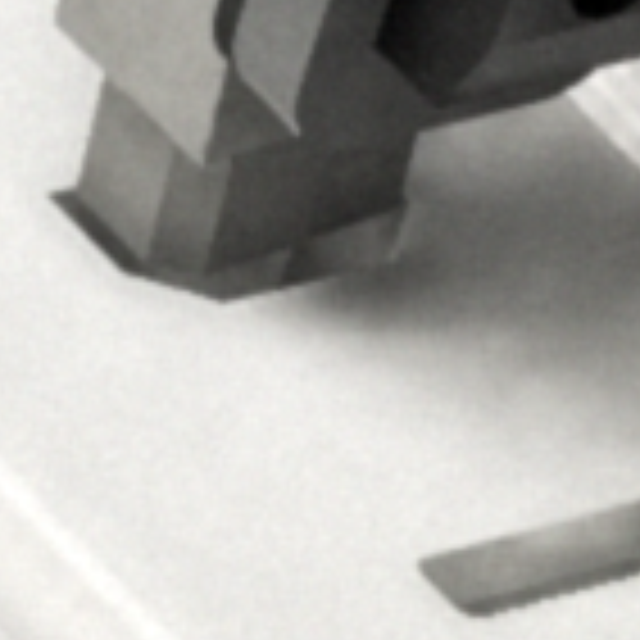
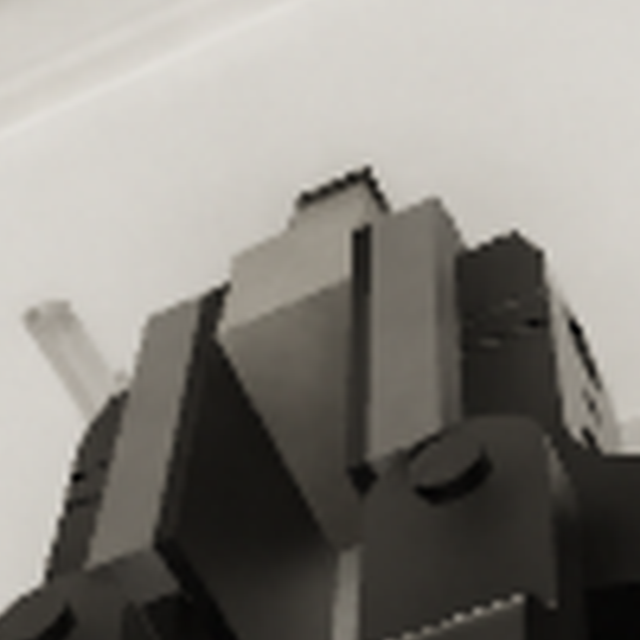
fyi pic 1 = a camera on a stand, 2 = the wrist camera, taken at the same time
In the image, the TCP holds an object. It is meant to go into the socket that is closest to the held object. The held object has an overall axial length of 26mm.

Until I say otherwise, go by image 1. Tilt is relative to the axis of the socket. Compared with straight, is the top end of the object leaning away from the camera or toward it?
Toward
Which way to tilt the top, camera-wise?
Away from the camera.
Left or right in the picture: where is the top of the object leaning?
Left
